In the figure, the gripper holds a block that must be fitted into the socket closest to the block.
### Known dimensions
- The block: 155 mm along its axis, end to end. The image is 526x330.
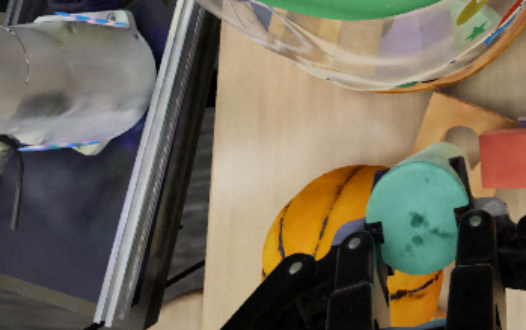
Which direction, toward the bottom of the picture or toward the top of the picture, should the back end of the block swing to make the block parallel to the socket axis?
down
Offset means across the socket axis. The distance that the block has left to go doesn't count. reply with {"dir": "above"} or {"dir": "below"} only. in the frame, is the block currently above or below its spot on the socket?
{"dir": "below"}
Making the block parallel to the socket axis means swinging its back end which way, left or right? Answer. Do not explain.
left
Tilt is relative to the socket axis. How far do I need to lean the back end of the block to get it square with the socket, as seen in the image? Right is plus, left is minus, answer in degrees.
-7°
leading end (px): (443, 169)
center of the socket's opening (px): (460, 149)
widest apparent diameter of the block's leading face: 56 px
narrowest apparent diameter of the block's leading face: 53 px
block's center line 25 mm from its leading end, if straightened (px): (436, 176)
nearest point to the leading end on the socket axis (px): (447, 162)
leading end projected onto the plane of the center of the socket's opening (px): (457, 156)
